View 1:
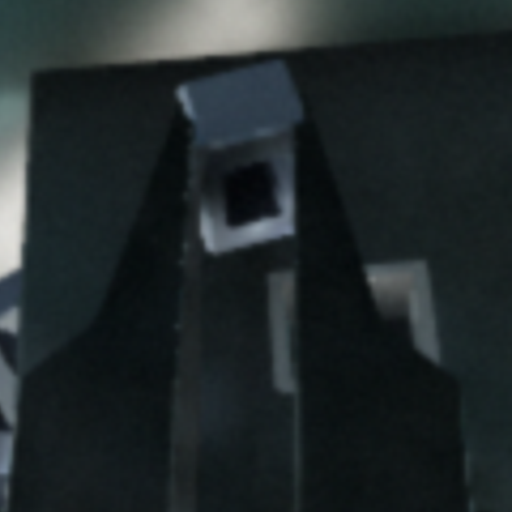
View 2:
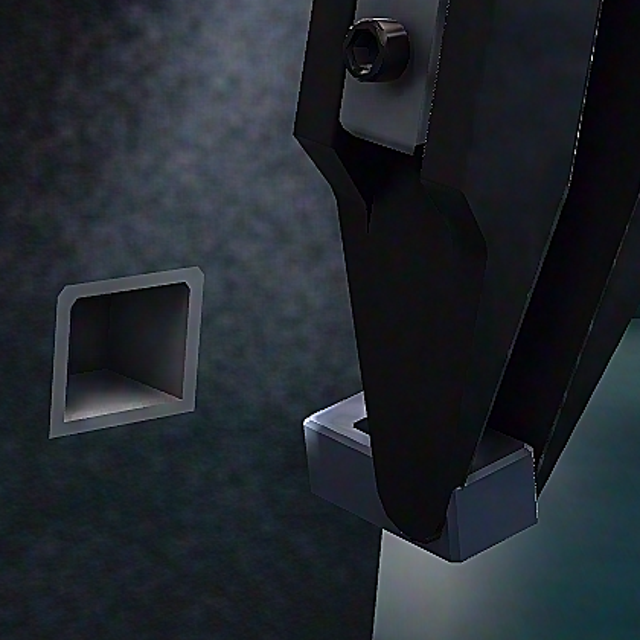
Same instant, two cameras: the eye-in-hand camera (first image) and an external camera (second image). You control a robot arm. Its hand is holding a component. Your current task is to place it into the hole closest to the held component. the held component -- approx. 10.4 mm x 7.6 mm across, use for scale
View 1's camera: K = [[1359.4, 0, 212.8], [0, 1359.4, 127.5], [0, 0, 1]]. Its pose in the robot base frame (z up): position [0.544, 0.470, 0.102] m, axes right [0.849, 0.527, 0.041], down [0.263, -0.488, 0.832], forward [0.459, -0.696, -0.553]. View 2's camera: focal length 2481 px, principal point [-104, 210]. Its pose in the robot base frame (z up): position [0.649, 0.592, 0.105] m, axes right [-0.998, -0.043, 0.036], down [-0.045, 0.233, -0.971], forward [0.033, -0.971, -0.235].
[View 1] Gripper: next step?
Swing the component's tail end 3° left, pivoting on its leading end. Roll it 14° clockwise, as seen from its tail end. Move the component 10.1 mm right and 4.4 mm closer to the camera. Then push it straight in.
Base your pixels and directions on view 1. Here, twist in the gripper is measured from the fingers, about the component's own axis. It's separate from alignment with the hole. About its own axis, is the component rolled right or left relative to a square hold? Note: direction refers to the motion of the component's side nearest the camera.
Right
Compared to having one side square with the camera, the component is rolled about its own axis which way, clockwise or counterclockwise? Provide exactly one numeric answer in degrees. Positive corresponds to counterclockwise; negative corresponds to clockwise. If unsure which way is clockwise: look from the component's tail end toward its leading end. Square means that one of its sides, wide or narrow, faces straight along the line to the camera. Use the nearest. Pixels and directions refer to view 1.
15
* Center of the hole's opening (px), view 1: [352, 325]
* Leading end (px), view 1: [247, 214]
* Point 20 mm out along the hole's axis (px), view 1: [350, 241]
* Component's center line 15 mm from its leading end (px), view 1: [244, 131]
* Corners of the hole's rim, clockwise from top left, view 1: [282, 282], [413, 272], [425, 371], [289, 381]
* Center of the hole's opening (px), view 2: [128, 350]
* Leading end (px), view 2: [345, 434]
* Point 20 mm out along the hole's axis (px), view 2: [270, 407]
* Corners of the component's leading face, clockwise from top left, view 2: [298, 417], [383, 378], [390, 449], [306, 490]
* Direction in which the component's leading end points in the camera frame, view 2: [-0.52, -0.24, 0.82]
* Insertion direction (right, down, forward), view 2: [-0.57, -0.21, 0.79]
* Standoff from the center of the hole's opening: 19.7 mm
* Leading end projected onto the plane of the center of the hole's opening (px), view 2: [203, 377]
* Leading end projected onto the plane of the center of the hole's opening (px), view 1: [260, 298]
